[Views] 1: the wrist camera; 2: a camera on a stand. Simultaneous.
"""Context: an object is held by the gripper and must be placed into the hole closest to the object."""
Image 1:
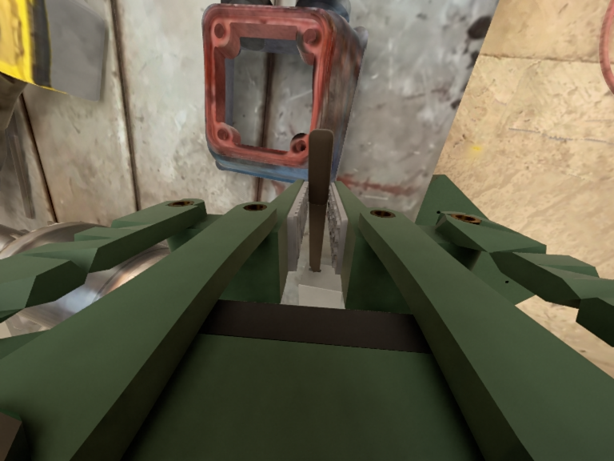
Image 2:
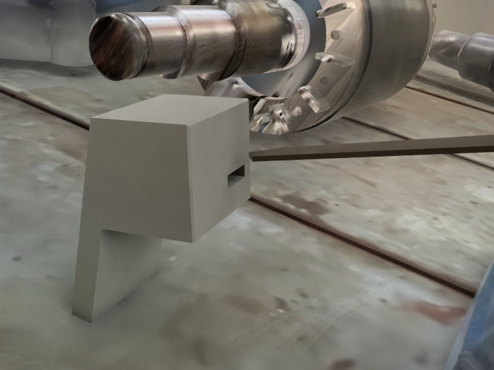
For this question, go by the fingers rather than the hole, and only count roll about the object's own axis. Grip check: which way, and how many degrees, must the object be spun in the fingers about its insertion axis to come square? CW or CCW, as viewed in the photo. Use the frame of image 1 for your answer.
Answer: CCW 9°

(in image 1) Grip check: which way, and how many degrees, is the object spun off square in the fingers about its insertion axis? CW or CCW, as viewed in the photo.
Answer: CW 9°

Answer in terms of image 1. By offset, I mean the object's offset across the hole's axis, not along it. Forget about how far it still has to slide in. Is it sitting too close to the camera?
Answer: Yes

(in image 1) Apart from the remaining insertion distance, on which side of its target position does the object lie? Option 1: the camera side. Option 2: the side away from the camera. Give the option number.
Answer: 1

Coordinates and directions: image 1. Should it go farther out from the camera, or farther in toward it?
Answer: Farther out from the camera, 7.2 mm.

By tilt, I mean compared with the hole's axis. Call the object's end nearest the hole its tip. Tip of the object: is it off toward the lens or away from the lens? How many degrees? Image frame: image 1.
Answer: Away from the lens, 9°

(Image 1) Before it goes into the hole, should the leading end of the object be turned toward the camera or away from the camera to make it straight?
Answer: toward
